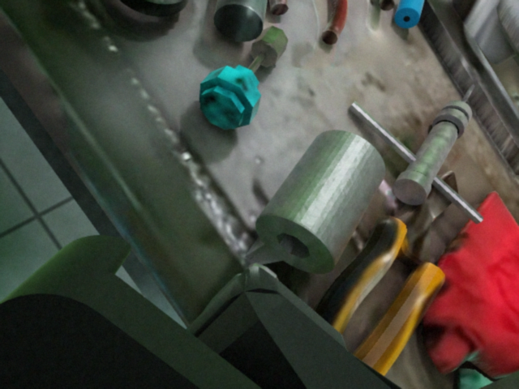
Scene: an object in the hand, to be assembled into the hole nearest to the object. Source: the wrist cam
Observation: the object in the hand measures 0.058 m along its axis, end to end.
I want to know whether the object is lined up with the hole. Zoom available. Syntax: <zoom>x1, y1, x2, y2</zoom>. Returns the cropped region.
<zoom>210, 200, 330, 320</zoom>
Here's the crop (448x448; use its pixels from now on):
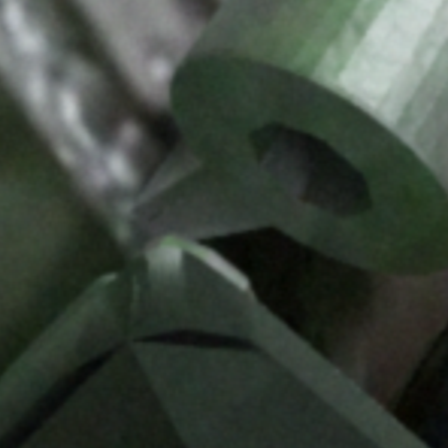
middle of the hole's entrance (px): (310, 170)
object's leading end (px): (207, 269)
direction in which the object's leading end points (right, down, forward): [0.52, -0.71, 0.47]
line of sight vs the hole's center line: 64 deg
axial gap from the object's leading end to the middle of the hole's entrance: 16.9 mm
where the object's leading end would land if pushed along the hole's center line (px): (294, 137)
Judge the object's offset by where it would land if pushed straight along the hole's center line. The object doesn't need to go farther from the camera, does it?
Yes, it does.
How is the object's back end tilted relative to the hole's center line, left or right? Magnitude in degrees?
right, 1 deg
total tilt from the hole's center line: 1 deg
